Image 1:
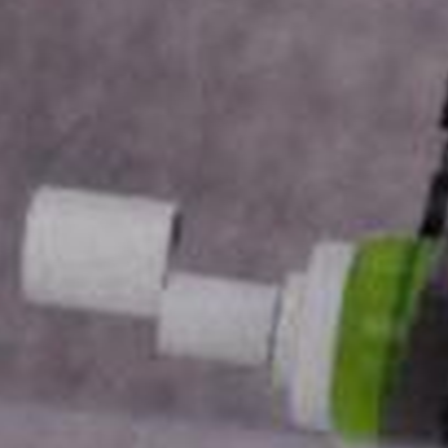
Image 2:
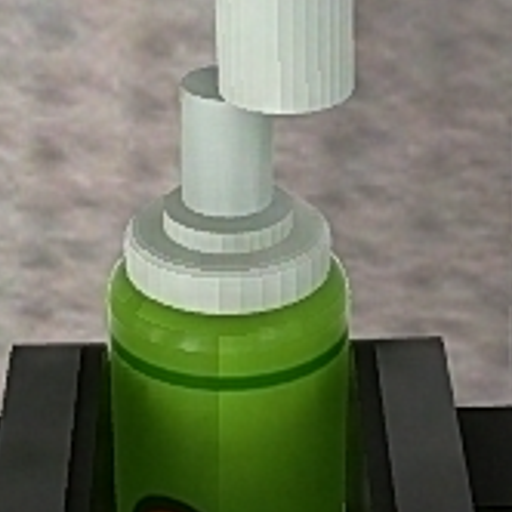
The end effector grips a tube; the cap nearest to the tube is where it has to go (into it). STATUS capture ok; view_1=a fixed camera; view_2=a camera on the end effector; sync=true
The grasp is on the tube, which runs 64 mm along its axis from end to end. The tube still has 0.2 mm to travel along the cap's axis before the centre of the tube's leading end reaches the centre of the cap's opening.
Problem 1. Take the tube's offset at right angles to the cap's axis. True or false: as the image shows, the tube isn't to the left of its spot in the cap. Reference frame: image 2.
False
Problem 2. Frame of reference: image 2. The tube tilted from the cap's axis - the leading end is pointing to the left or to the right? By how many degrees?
Right, 2°
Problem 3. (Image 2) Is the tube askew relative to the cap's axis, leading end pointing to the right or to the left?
Right
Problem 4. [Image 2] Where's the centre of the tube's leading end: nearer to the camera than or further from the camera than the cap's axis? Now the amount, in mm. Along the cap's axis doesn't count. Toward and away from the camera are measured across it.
Further, 2 mm
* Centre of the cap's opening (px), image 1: [170, 260]
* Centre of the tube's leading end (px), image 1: [165, 310]
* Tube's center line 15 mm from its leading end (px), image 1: [353, 339]
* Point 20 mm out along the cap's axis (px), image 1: [422, 291]
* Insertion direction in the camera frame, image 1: [-0.99, -0.12, 0.07]
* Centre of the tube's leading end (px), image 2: [227, 82]
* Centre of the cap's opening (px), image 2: [286, 87]
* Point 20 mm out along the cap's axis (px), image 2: [292, 341]
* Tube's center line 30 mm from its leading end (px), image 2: [230, 446]
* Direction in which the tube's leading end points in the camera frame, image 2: [0.02, -0.89, -0.46]
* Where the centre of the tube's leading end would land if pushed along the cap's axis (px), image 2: [227, 79]
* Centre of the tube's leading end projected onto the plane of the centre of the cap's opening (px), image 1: [162, 310]
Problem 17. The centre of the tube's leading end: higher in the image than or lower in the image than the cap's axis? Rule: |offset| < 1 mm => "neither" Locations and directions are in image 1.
Lower
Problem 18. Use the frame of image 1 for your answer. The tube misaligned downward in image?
Yes
